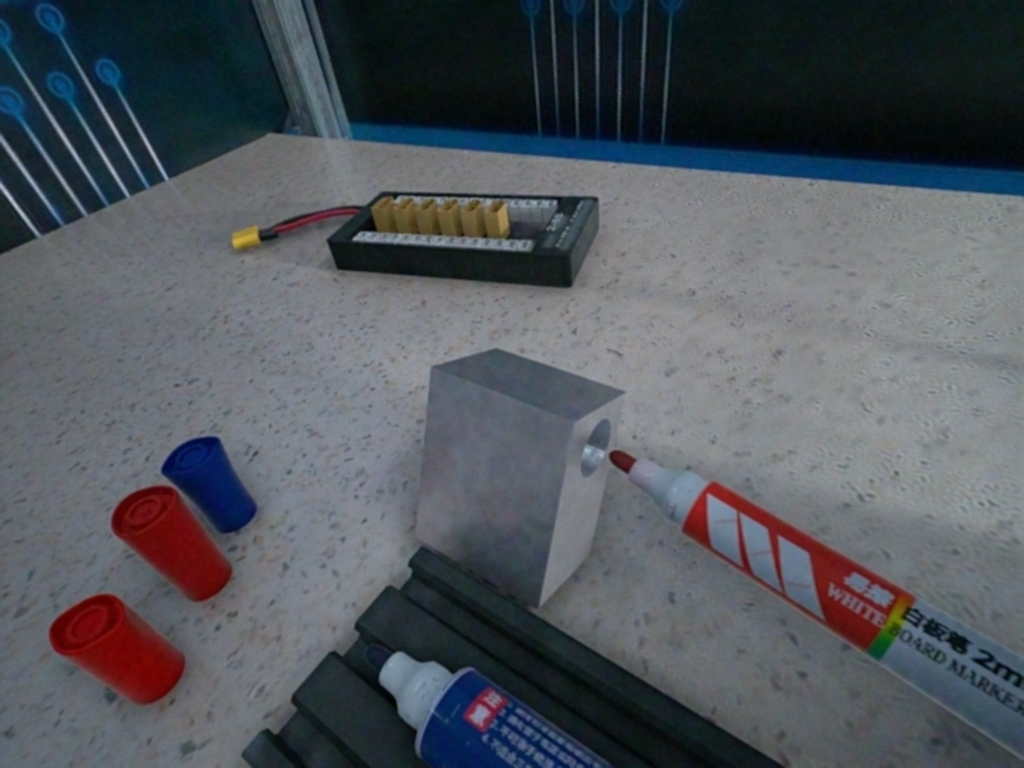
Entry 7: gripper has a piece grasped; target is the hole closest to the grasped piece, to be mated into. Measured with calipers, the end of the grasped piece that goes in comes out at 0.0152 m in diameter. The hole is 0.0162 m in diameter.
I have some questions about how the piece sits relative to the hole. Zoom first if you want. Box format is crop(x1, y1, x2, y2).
crop(510, 330, 830, 650)
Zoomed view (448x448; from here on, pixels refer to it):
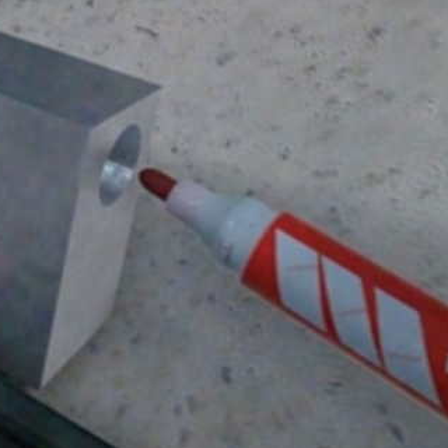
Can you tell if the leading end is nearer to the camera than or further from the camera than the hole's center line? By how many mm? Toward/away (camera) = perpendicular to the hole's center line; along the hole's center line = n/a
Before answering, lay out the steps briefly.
Leading end at (139, 172), hole at (120, 165)
Gap along the axis ≈ 1.4 mm
Pushed straight in, it lands at (133, 169)
Its miss has a component of 13.2 px further from the camera
Scale that way ≈ 1.71 px/mm
Offset = 13.2 / 1.71 = 7.7 mm
Answer: Further, 7.7 mm
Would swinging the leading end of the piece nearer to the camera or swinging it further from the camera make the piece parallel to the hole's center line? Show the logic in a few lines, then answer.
If it were straight, the piece would be seen about 73° from end-on
It's seen about 69° from end-on
Its tail end leans 73 - 69 = 4° nearer to the camera, so its leading end points further from the camera
Answer: Nearer
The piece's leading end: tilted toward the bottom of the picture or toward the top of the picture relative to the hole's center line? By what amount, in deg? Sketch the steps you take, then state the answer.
Leading end at (139, 172)
50 mm back along its center line: (400, 332)
If it were straight, that would be at (422, 285)
The difference has a component of 51.2 px toward the bottom of the picture
At about 6.35 px/mm, that's 51.2 / 6.35 = 8.1 mm
Its tail end leans asin(8.1 / 50) = 9° that way, so its leading end points toward the top of the picture
Answer: Up, 9°
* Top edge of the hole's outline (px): (136, 124)
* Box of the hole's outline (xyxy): [99, 124, 140, 206]
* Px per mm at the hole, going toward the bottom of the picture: 5.5
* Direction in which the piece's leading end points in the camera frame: [-0.72, -0.43, 0.55]
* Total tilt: 10°
